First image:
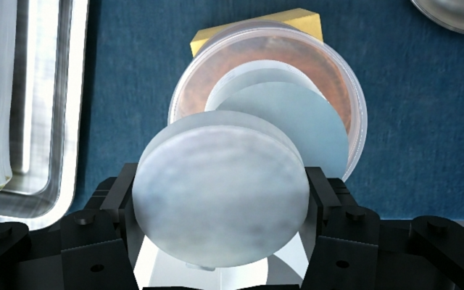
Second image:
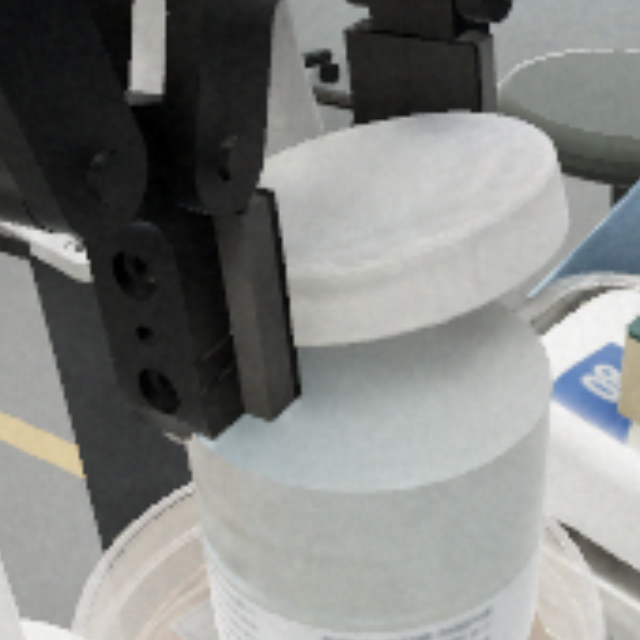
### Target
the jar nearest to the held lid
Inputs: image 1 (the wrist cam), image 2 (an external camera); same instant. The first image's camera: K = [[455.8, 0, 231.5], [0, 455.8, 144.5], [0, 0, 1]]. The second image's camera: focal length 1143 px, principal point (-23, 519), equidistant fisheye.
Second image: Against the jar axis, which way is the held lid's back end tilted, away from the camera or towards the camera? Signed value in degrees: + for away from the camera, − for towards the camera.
5.7

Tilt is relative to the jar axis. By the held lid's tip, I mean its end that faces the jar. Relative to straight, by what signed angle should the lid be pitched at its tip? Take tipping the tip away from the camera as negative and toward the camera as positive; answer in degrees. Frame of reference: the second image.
-5.7°

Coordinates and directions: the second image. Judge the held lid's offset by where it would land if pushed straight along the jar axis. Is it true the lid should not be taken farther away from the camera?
Yes

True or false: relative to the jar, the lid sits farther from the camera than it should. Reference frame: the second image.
True

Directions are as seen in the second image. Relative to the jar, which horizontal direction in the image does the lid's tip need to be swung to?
Left
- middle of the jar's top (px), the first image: (273, 156)
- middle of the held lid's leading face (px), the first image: (221, 184)
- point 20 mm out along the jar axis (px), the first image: (280, 181)
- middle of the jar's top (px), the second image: (363, 367)
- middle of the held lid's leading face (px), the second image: (382, 250)
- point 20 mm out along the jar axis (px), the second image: (352, 226)
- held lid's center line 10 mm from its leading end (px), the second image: (363, 183)
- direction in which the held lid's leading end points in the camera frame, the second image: [0.39, 0.79, 0.47]
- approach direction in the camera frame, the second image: [0.25, 0.75, 0.62]
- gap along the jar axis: 7.0 mm
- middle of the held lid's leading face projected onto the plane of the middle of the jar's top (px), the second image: (385, 295)
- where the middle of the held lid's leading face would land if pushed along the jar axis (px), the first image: (221, 175)
